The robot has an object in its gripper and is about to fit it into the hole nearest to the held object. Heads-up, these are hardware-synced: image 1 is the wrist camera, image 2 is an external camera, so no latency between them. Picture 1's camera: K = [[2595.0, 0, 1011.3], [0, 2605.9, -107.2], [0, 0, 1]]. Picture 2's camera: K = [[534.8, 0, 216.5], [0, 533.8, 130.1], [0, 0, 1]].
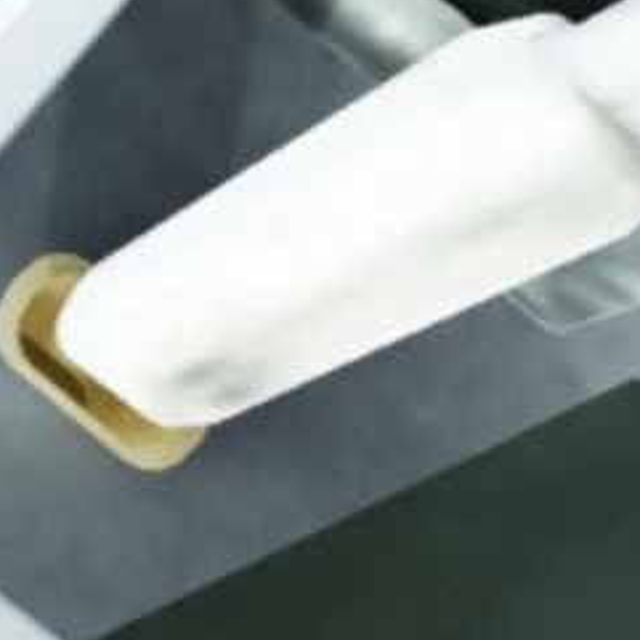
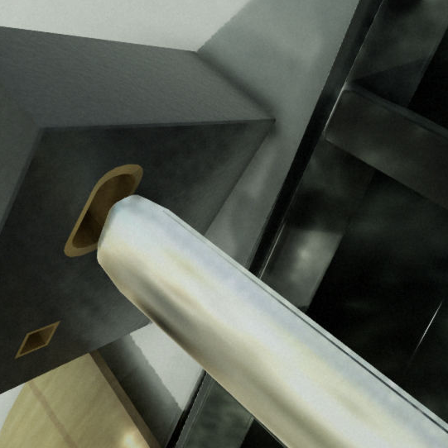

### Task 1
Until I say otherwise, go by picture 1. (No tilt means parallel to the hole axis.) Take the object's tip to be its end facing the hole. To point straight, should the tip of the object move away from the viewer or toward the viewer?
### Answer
toward
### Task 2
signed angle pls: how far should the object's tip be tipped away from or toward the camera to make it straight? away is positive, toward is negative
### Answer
-4°
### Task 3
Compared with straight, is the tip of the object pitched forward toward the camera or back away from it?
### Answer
The tip is pitched back away from the camera.
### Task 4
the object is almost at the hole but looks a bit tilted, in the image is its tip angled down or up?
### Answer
its tip is angled down.
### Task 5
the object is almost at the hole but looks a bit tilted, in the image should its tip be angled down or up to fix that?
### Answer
its tip should be angled up.
